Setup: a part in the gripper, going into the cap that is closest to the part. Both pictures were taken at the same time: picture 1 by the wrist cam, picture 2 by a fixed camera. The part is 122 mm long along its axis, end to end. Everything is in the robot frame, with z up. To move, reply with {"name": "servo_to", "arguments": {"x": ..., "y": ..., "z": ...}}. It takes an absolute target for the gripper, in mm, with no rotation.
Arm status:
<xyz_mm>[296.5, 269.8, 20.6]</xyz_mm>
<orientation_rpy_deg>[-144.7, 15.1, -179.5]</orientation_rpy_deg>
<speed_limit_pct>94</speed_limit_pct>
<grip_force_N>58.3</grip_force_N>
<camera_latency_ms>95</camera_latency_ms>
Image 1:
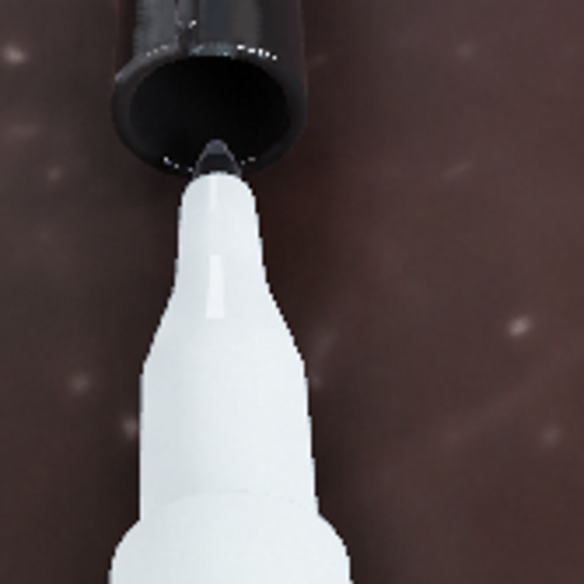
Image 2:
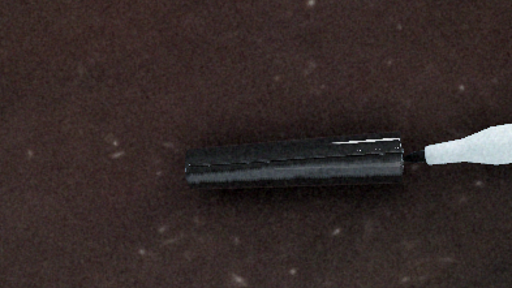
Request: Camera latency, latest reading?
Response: 95 ms

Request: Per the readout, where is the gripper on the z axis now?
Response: 20.6 mm

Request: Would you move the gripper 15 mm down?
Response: {"name": "servo_to", "arguments": {"x": 296.5, "y": 269.8, "z": 5.6}}
